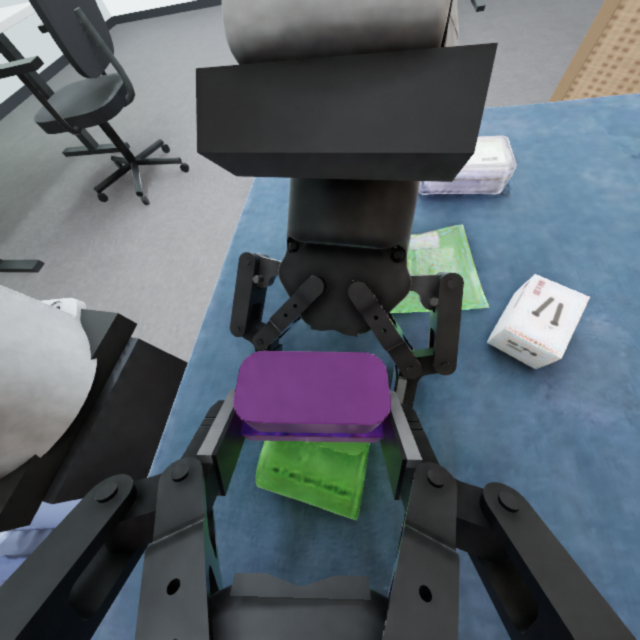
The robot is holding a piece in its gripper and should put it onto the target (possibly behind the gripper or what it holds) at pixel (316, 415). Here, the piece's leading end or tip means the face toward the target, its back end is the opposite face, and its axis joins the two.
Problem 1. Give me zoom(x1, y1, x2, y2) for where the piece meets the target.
zoom(220, 320, 410, 510)
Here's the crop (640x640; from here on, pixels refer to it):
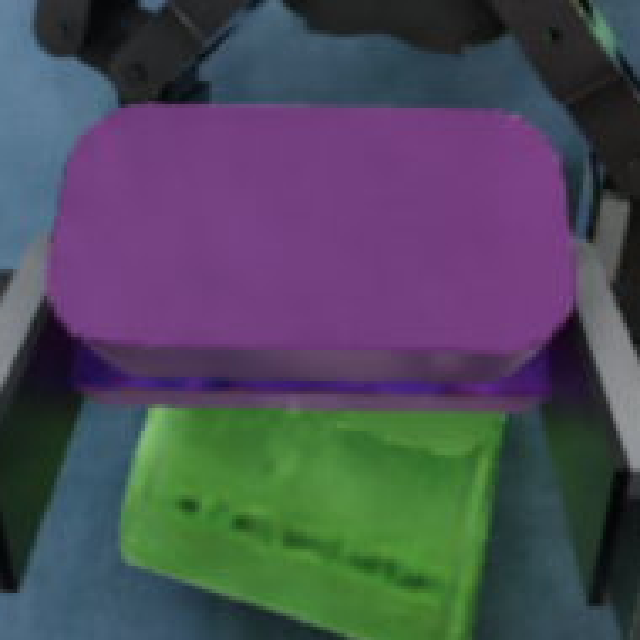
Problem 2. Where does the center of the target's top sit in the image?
[325, 321]
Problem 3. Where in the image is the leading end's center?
[316, 299]
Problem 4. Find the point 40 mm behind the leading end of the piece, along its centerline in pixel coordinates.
[310, 223]
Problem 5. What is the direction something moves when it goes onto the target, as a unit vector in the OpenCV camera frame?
[0.13, 0.45, 0.89]
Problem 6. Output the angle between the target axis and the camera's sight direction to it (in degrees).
10°
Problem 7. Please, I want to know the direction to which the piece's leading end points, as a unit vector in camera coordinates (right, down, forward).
[0.00, 0.53, 0.85]
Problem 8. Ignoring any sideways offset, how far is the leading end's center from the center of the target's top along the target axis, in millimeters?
Hard to tell from nearly end-on: about 3 to 19 mm. A look from the side would settle it.
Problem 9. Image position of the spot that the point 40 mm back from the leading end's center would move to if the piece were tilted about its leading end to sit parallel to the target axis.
[265, 255]
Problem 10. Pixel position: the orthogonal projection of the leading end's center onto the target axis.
[318, 316]
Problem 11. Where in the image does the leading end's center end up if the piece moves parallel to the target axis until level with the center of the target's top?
[323, 305]
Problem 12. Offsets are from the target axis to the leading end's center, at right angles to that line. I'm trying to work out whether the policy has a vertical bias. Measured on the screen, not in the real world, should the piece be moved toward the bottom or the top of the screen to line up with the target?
Bottom
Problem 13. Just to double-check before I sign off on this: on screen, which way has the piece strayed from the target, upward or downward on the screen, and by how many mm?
Upward, 3 mm
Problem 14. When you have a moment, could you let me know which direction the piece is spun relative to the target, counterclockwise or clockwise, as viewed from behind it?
Counterclockwise
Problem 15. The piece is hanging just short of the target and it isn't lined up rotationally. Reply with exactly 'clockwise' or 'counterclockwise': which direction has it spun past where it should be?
counterclockwise
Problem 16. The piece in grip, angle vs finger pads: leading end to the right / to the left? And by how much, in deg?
0°
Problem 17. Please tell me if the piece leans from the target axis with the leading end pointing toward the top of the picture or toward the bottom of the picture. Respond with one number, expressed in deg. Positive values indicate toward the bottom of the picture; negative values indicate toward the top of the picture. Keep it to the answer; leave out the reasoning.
5
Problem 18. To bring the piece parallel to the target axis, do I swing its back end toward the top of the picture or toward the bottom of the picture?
down
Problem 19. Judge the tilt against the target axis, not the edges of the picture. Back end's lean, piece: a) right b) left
a
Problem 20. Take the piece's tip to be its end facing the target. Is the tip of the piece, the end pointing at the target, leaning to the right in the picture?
No
